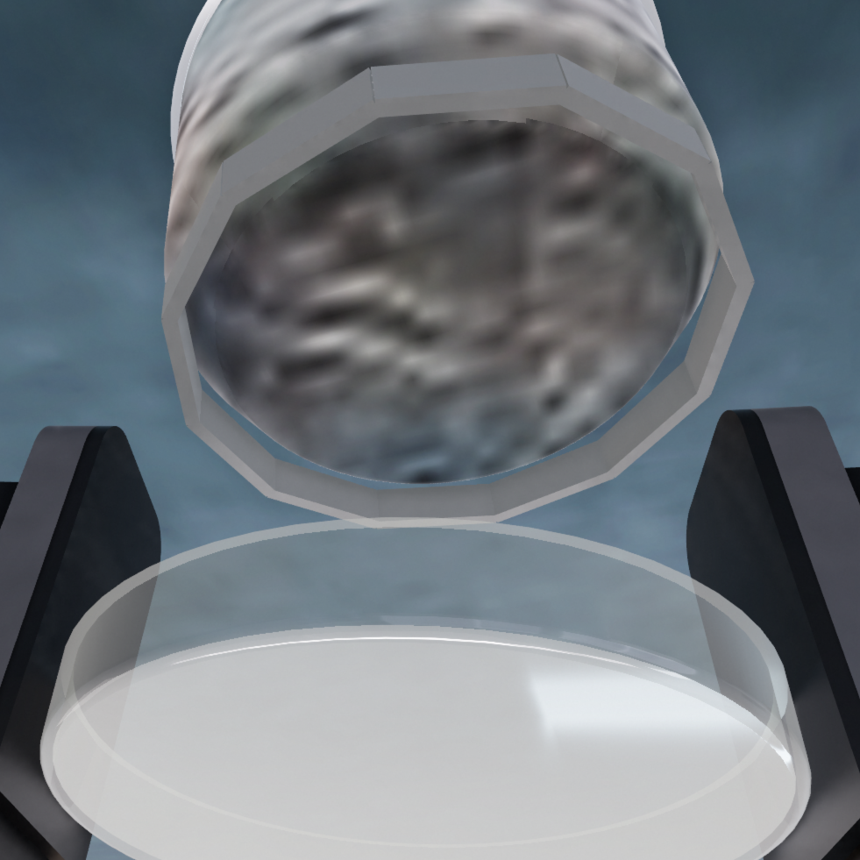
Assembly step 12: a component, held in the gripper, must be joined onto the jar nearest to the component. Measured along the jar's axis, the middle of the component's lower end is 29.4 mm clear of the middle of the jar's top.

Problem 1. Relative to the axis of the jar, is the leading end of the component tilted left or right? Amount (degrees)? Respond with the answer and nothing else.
Right, 5°
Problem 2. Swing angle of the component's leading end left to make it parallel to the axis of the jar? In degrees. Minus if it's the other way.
5
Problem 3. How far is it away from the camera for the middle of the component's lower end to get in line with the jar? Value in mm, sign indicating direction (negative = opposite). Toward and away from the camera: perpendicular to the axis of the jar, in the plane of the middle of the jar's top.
-13.8
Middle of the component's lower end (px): (408, 728)
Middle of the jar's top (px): (449, 358)
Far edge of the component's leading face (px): (432, 847)
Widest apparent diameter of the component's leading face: 727 px
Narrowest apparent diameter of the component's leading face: 329 px
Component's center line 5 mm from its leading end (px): (407, 785)
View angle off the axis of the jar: 44°
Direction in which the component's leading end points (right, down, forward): [0.08, -0.79, 0.61]
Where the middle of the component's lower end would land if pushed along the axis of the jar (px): (383, 466)
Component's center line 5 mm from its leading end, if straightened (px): (413, 785)
